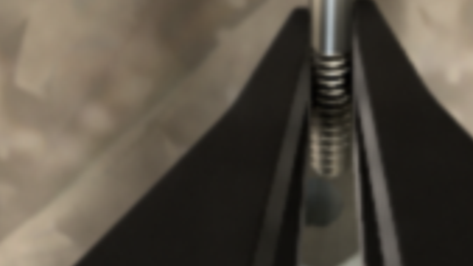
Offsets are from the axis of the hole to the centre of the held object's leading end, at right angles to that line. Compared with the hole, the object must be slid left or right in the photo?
Left
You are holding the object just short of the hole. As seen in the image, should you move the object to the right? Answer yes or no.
No
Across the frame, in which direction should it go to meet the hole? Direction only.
left
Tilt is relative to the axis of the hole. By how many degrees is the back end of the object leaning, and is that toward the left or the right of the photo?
5°, toward the left.
